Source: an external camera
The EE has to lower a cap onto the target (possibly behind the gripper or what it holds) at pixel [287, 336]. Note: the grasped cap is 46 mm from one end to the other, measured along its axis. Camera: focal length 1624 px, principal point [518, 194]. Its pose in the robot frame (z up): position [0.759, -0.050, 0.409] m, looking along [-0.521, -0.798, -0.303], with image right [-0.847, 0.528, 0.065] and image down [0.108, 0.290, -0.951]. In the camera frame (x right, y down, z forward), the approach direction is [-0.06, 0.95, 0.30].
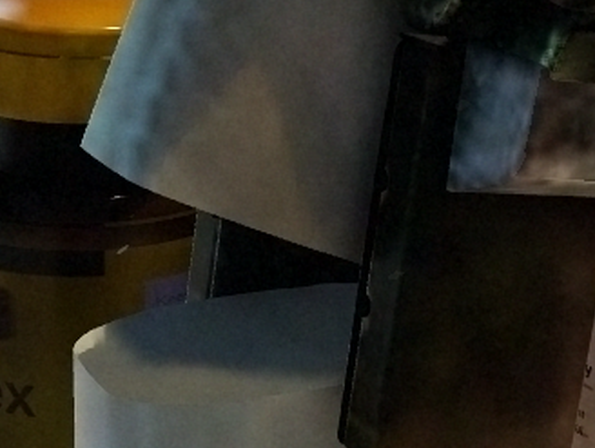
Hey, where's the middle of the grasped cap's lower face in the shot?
[315, 228]

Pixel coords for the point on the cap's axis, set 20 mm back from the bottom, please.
[390, 33]

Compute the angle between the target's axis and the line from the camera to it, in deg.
67°

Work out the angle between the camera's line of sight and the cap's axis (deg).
84°

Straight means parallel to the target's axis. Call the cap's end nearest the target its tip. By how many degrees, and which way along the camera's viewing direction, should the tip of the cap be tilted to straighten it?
12° away from the camera

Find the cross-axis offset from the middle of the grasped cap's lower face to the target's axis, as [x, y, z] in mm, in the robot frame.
[1.9, -1.7, 0.0]

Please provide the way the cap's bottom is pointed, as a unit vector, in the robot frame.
[0.38, 0.04, -0.92]

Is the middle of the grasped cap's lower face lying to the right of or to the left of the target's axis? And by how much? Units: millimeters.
Right, 2 mm

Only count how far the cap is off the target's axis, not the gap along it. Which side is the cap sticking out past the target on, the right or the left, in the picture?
right

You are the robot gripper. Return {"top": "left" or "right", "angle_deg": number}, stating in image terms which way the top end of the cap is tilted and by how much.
{"top": "right", "angle_deg": 19}

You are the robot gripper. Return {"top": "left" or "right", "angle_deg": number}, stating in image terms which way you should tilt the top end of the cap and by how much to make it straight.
{"top": "left", "angle_deg": 19}

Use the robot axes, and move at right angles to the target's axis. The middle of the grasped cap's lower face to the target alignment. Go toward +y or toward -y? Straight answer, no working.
-y
